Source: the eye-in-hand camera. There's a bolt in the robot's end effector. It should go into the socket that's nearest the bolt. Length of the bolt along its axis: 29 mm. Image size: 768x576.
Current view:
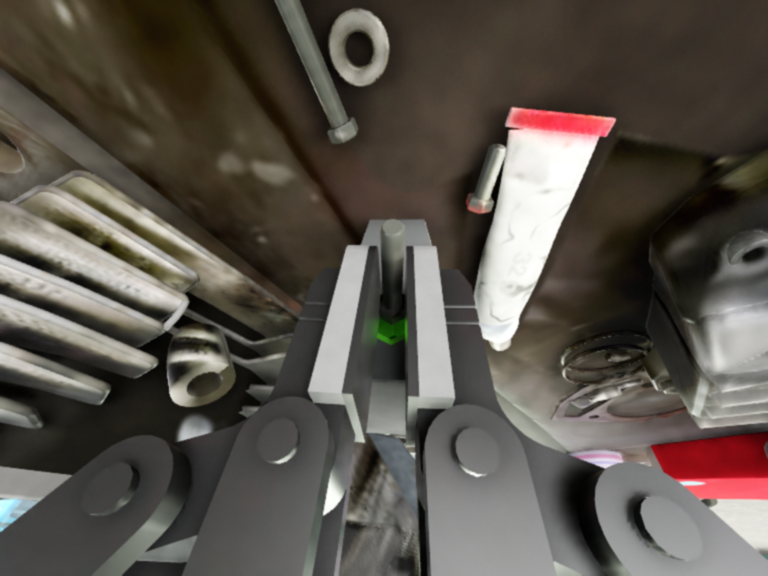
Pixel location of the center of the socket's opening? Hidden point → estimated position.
(392, 319)

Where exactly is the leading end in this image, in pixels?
(392, 311)

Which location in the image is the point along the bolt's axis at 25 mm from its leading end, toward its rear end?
(390, 245)

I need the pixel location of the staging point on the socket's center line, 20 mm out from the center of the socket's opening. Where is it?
(390, 265)

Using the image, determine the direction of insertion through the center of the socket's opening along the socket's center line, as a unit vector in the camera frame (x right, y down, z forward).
[0.04, 0.68, 0.74]

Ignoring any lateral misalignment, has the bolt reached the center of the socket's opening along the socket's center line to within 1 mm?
yes

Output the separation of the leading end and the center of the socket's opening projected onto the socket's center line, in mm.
0.9 mm

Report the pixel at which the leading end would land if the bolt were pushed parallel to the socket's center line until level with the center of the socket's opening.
(392, 313)

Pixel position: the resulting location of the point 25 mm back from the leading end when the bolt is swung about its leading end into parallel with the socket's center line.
(389, 239)

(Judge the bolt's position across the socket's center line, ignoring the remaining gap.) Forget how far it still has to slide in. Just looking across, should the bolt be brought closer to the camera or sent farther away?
closer

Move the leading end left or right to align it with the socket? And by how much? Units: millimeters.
left, 0.1 mm

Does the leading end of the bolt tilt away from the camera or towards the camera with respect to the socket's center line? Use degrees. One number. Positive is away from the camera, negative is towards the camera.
5

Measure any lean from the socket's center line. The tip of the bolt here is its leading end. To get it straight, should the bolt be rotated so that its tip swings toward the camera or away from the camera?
Toward the camera

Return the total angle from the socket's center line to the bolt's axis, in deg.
5°
